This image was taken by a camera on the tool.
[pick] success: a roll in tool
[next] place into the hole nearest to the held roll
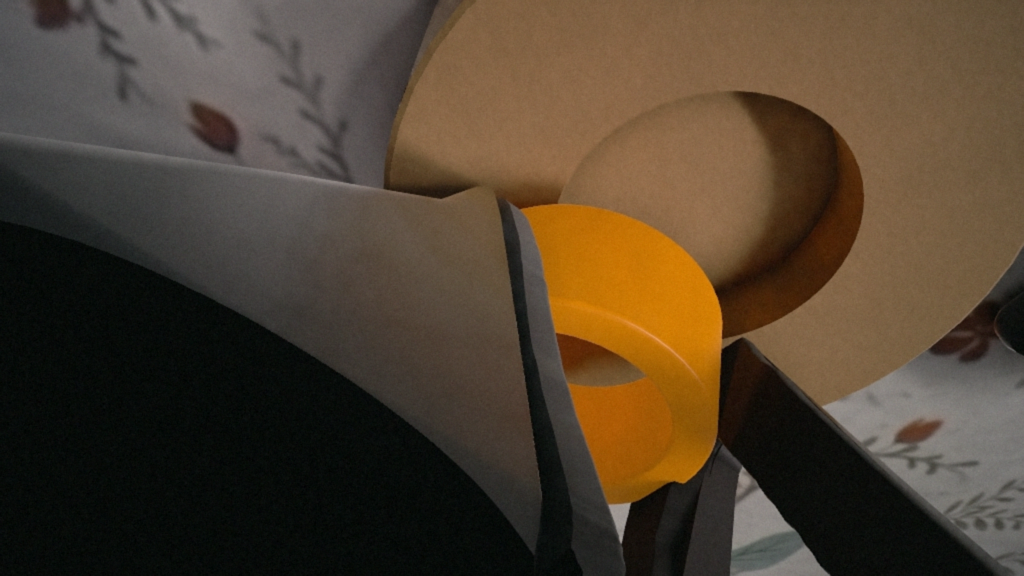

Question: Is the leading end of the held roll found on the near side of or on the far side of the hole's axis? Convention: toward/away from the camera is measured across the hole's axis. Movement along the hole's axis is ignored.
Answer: Far side

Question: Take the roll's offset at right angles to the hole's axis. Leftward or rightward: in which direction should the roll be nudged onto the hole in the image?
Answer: Rightward

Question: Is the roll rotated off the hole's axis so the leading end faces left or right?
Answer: Right

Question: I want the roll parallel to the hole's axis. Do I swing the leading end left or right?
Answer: Left
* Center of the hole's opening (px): (703, 233)
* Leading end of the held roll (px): (578, 317)
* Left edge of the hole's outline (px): (555, 259)
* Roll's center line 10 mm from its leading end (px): (565, 369)
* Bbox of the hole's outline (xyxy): [552, 90, 863, 342]
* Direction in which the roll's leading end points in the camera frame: [0.25, -0.65, 0.72]
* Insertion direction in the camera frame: [0.03, -0.64, 0.77]
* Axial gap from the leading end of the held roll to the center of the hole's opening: 5 mm
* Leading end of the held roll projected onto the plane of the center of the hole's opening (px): (577, 292)
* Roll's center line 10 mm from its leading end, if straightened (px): (581, 369)
